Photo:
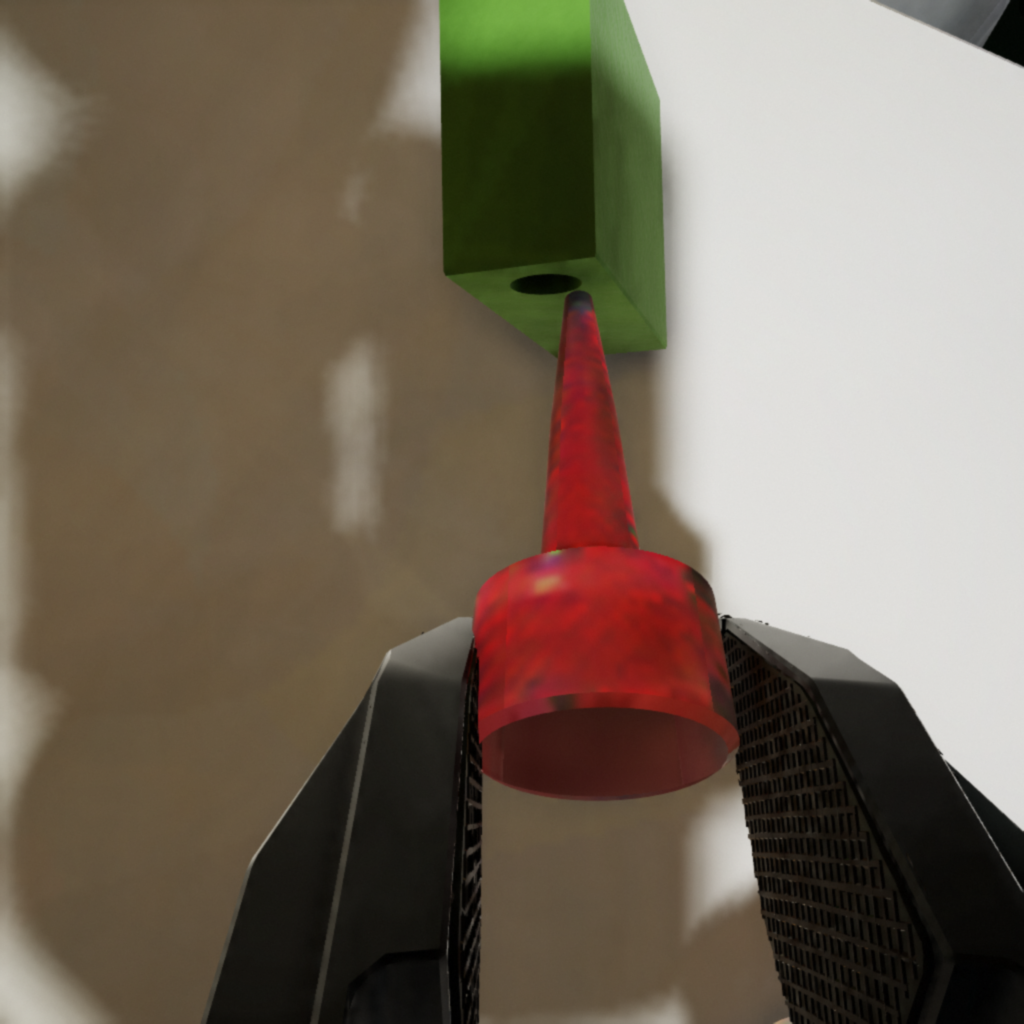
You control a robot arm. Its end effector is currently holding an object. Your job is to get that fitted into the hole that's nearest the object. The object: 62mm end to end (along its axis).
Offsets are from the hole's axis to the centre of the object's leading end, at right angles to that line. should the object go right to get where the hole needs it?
no
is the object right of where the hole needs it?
yes
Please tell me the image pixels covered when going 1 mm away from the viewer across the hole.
2.2
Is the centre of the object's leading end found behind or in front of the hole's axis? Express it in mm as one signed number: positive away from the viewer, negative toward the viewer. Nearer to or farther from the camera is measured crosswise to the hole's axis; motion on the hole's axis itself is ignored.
-2.1
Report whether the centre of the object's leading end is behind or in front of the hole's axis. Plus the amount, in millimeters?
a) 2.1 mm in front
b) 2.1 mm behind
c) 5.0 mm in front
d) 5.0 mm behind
a
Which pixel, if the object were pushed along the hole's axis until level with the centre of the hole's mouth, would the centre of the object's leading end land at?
(577, 278)
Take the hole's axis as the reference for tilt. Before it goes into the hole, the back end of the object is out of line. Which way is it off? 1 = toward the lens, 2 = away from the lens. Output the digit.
1
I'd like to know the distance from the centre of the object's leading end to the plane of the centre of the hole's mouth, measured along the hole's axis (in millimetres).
2.8 mm
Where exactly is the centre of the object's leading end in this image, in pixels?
(578, 300)
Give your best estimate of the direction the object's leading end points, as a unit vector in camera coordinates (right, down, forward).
[0.00, -0.84, 0.54]
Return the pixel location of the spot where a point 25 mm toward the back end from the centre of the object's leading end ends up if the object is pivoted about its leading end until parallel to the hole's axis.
(582, 490)
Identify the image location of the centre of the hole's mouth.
(545, 284)
